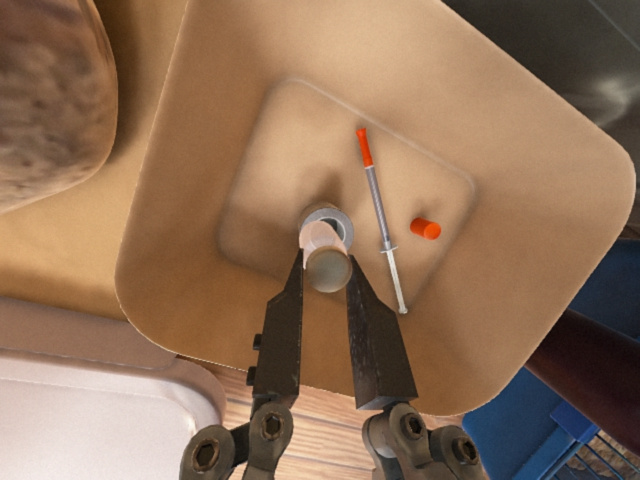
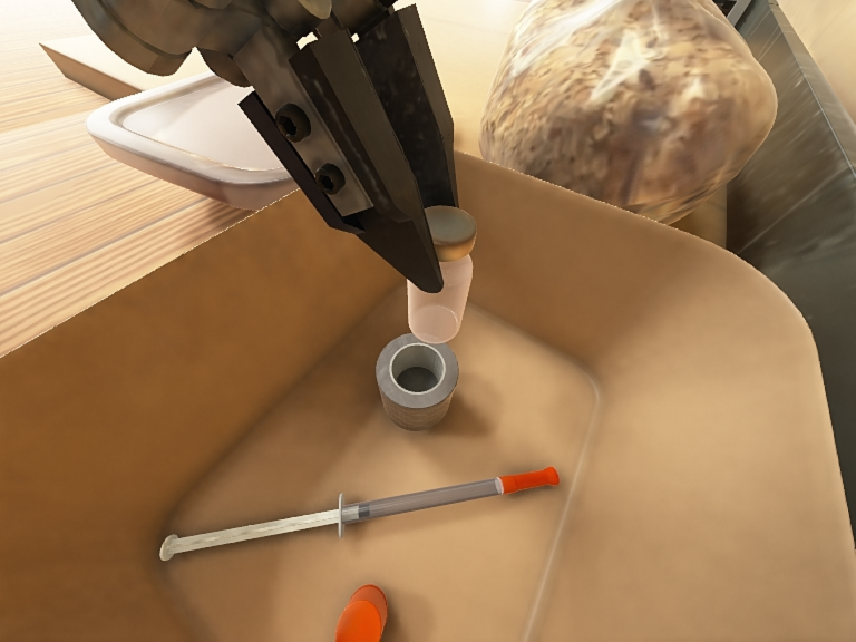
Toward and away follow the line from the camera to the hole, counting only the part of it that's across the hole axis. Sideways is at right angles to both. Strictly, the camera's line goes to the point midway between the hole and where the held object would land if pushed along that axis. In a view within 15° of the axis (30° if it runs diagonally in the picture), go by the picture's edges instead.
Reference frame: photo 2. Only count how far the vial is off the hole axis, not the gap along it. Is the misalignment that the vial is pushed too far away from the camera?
Yes
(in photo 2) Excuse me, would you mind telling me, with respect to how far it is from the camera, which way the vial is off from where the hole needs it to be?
Too far from the camera
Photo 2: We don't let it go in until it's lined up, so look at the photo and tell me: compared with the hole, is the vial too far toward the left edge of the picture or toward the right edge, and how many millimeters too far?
Toward the right edge, 6.2 mm
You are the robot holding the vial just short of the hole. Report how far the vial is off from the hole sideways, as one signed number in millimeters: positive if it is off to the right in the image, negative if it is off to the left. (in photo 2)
+6.2 mm
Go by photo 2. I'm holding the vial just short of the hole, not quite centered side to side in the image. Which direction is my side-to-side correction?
Leftward.
